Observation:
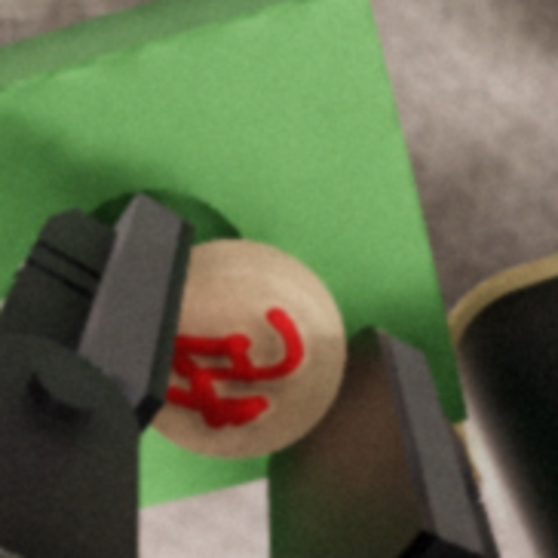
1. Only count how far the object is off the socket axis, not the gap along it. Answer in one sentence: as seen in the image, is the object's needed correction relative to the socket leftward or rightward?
Its needed correction is leftward.
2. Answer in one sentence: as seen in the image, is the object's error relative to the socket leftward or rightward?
Its error is rightward.
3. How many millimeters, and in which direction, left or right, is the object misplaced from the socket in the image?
9.2 mm, right
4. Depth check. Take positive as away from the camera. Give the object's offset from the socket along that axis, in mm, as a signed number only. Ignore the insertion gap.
-2.2
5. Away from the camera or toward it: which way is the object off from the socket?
toward
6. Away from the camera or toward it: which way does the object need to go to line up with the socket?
away
